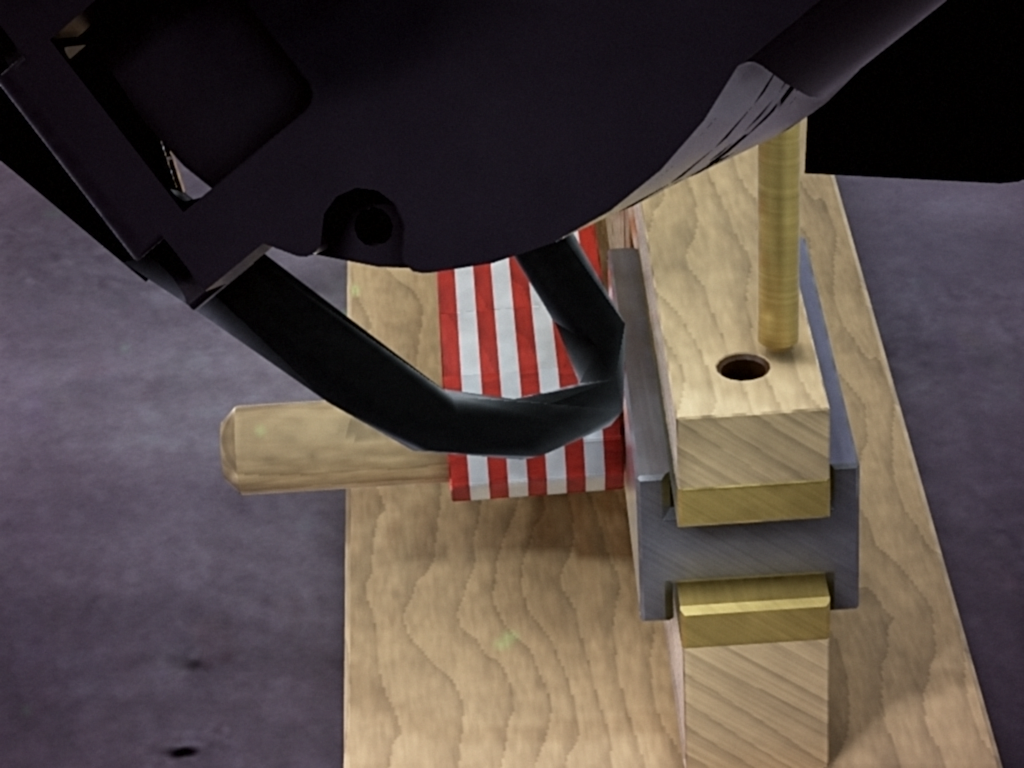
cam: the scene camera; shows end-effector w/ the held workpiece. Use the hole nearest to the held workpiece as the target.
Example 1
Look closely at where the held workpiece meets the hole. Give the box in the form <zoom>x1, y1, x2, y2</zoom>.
<zoom>650, 200, 920, 470</zoom>
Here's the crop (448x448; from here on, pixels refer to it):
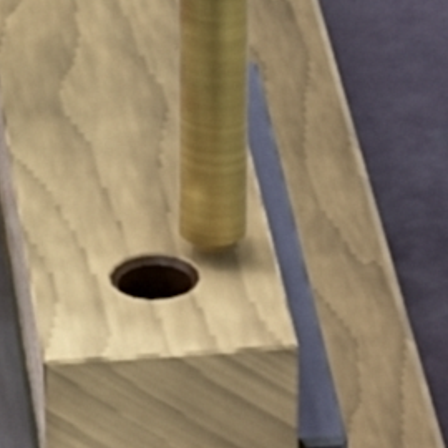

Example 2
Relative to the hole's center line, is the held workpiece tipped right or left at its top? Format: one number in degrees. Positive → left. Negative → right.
-0.7

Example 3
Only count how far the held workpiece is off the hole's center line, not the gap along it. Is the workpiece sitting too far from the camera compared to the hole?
Yes

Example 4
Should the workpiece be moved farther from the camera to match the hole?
No

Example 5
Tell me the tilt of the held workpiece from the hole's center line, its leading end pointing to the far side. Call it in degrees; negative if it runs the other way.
-3.3

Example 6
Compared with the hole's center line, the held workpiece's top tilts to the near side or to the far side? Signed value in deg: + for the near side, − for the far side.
-3.3

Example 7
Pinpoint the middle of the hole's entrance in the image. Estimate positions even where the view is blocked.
(154, 276)

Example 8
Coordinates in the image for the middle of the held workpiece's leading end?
(212, 244)

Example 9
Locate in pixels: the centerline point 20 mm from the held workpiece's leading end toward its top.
(213, 37)

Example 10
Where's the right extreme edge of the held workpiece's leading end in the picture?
(246, 244)

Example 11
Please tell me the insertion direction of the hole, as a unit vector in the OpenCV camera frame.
[0.05, 0.85, 0.52]

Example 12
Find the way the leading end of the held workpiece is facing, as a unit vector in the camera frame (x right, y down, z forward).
[0.03, 0.88, 0.47]

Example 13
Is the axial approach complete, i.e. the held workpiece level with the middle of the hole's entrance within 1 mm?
Yes

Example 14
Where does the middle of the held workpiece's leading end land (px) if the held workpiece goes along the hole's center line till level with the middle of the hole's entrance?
(212, 252)

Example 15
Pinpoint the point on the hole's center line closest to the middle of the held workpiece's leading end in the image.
(154, 268)
